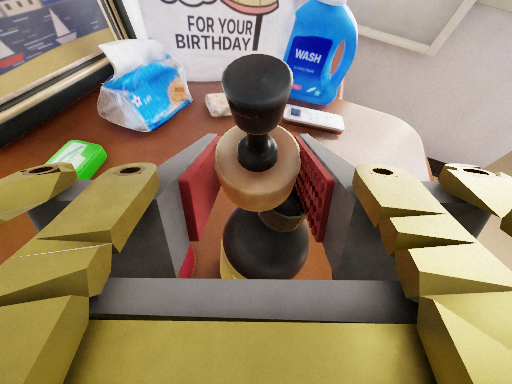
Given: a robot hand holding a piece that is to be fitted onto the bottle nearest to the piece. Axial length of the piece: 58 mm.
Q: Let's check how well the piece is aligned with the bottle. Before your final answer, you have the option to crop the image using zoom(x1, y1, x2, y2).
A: zoom(120, 30, 360, 270)
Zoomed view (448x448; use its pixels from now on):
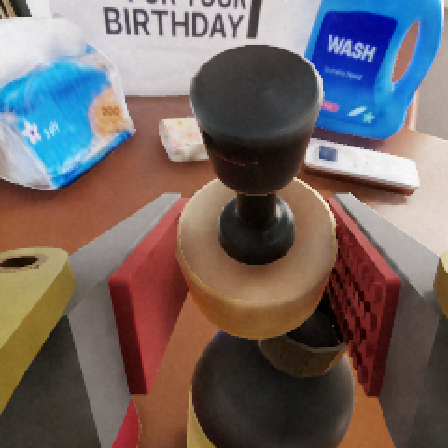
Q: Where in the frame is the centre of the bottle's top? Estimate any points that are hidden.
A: (313,308)
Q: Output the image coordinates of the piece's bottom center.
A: (256,276)
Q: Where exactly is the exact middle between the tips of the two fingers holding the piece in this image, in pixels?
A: (256,237)
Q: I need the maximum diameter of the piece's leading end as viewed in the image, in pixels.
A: 134 px
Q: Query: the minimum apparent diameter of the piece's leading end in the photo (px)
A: 119 px
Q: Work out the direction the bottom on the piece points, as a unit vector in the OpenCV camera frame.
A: [0.01, 0.40, 0.92]
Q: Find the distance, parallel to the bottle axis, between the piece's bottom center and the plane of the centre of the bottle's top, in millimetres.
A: 15 mm
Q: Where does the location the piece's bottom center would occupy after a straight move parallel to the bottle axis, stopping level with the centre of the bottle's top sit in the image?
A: (248,307)
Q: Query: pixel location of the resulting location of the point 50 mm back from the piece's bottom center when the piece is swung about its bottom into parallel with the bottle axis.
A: (303,95)
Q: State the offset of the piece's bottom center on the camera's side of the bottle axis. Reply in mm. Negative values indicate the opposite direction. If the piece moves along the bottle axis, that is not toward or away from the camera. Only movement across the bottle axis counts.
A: 9
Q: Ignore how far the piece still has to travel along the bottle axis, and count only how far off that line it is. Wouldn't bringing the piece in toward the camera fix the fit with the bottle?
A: No
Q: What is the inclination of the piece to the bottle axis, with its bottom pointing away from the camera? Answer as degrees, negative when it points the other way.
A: 14
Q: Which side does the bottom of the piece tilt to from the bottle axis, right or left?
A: Right
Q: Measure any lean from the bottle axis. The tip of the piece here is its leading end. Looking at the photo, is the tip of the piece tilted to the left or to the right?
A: To the right.
